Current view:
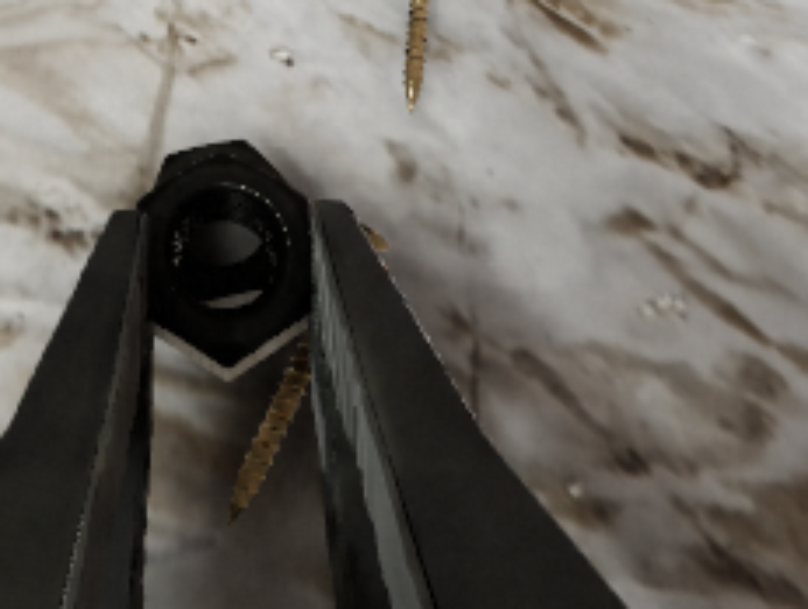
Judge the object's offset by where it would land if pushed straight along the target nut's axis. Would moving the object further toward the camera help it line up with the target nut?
No
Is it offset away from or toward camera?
Toward
